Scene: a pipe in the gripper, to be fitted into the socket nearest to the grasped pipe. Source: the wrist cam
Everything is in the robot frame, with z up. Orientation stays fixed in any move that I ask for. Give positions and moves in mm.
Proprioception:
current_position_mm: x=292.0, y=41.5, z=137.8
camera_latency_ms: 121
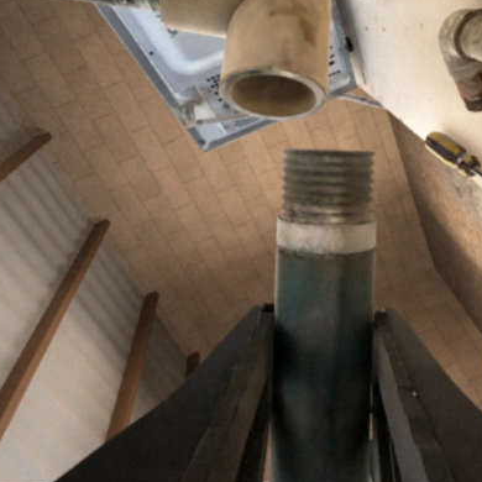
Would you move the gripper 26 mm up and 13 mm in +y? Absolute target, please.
x=292.0, y=54.5, z=163.8
